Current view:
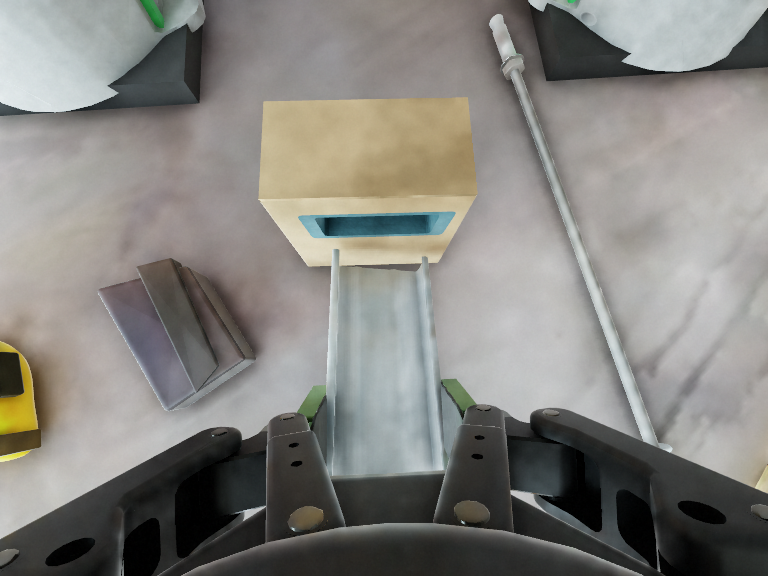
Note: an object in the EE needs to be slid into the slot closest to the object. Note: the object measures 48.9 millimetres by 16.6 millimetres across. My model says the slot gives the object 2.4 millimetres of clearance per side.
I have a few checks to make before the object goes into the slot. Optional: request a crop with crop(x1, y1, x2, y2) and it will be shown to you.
crop(200, 146, 630, 576)
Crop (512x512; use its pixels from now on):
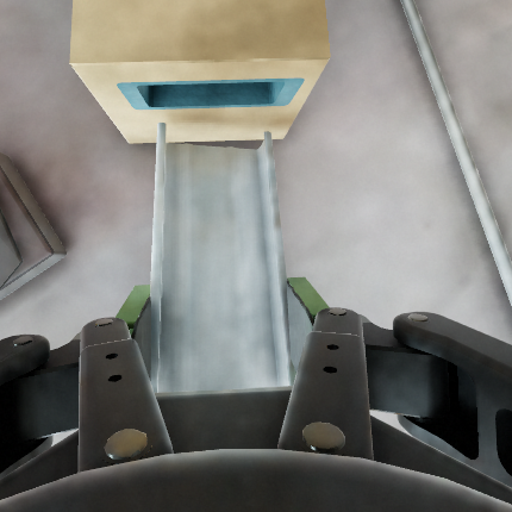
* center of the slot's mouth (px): [211, 95]
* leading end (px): [212, 137]
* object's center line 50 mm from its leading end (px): [216, 249]
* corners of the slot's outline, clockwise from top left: [136, 85], [285, 81], [276, 103], [146, 107]
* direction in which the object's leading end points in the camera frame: [-0.03, -0.89, 0.45]
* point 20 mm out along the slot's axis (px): [212, 145]

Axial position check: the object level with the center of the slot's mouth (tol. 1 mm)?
no
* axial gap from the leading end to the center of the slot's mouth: 9.3 mm
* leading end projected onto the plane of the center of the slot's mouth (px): [212, 117]
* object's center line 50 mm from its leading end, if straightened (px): [216, 254]

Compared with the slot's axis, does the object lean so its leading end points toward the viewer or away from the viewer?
away

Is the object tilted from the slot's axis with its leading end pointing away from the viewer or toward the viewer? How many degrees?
away, 14.4°

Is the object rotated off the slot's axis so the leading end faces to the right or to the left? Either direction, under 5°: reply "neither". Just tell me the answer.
neither

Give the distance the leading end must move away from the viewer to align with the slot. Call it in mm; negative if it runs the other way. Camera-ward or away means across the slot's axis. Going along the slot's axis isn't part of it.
-24.1

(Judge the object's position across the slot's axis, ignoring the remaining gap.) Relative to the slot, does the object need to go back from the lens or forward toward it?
Forward toward the lens, 24.1 mm.

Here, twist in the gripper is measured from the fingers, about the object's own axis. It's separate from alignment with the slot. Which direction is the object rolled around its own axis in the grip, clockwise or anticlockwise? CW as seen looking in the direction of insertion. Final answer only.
clockwise

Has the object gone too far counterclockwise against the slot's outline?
No
